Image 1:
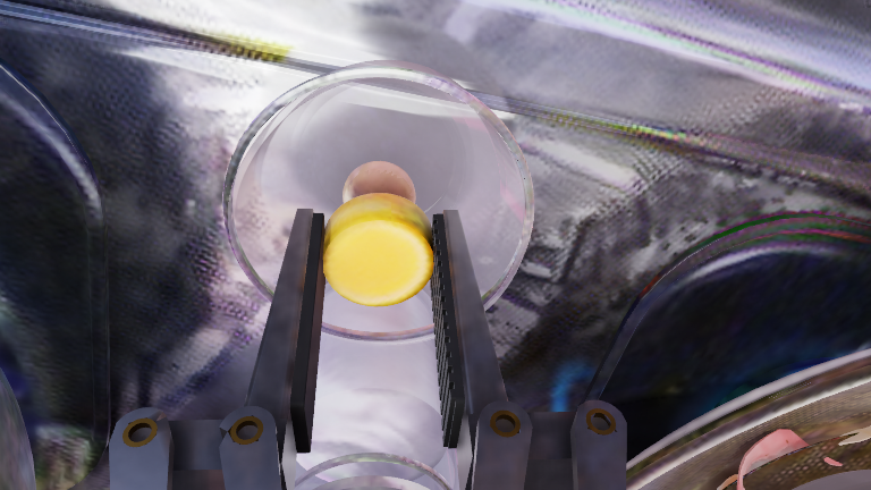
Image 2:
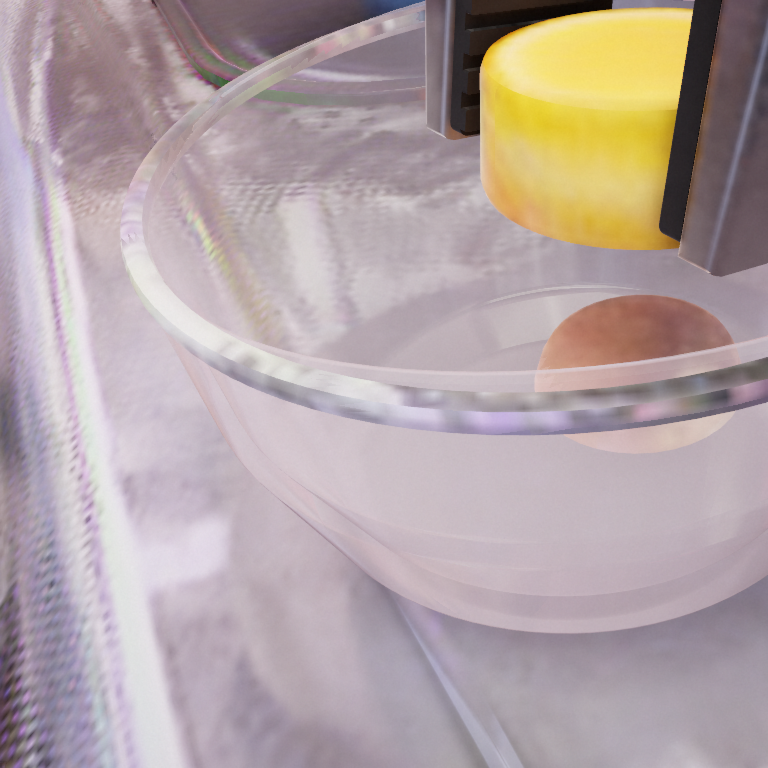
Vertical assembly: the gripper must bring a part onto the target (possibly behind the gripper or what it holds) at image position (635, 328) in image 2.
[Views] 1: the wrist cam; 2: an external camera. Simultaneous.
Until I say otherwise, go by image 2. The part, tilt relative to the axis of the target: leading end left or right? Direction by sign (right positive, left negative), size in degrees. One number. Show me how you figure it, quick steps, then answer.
Leading end at (633, 183)
10 mm back along its center line: (638, 92)
If it were straight, that would be at (632, 94)
The difference has a component of 5.7 px right
At about 10.22 px/mm, that's 5.7 / 10.22 = 0.6 mm
Its back end leans asin(0.6 / 10) = 3° that way, so its leading end points left
So: -3
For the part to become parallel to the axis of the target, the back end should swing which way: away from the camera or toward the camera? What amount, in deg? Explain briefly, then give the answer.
If it were straight, the part would be seen about 61° from end-on
It's seen about 64° from end-on
Its back end leans 64 - 61 = 3° away from the camera, so its leading end points toward the camera
So: 3° toward
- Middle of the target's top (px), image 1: (379, 207)
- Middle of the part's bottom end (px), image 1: (378, 236)
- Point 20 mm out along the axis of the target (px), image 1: (378, 238)
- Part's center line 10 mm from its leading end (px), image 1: (378, 256)
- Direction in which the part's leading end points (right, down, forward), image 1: [-0.06, -0.58, 0.81]
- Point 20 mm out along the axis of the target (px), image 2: (635, 176)
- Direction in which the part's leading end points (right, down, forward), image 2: [0.09, 0.80, 0.59]
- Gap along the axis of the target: 19.4 mm
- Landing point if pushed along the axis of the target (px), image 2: (633, 329)
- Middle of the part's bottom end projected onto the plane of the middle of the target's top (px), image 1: (379, 206)
